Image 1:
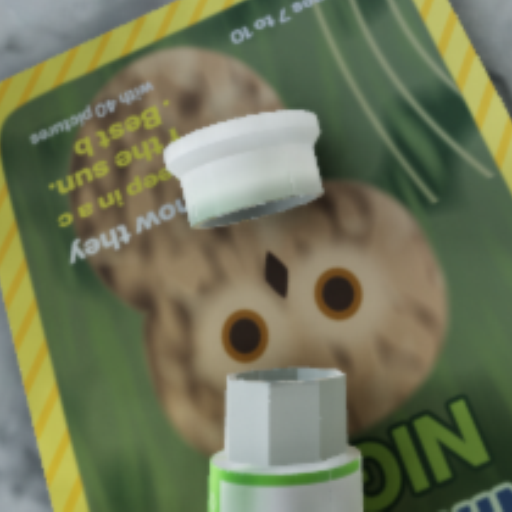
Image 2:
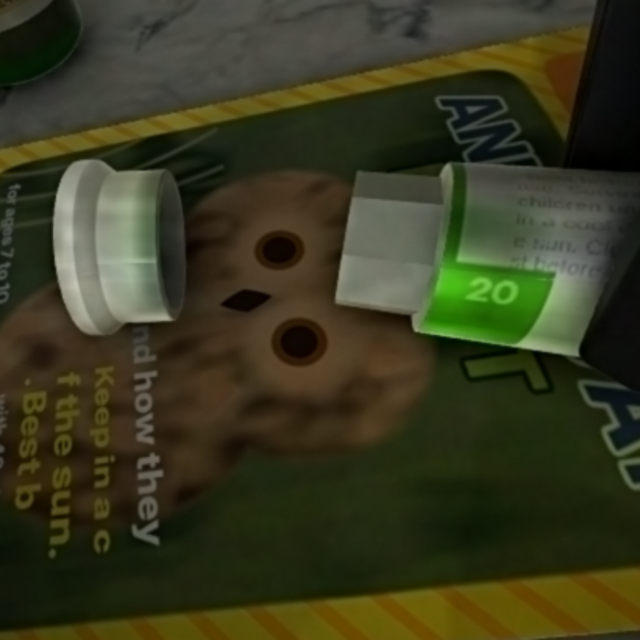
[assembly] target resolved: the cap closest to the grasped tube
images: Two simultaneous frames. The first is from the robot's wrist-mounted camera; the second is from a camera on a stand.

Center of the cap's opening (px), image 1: (258, 211)
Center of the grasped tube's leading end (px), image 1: (285, 374)
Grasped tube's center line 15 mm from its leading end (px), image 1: (285, 461)
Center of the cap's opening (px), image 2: (173, 246)
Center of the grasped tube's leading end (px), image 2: (345, 240)
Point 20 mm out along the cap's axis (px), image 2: (277, 242)
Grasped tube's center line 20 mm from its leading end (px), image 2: (468, 254)
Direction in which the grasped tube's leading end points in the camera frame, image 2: [-0.94, -0.16, 0.29]
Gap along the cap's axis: 32 mm
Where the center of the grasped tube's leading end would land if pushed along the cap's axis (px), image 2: (171, 247)
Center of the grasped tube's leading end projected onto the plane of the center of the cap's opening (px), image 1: (249, 212)
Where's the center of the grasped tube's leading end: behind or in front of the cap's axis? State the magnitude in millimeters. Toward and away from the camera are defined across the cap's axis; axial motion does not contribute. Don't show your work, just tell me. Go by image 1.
1 mm in front
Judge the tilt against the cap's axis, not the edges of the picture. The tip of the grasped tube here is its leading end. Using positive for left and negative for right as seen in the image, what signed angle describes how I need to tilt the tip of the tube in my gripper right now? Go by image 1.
13°
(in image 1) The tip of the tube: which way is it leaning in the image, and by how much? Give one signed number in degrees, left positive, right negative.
-13°
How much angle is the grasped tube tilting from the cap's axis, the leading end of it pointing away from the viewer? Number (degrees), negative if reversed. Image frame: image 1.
0
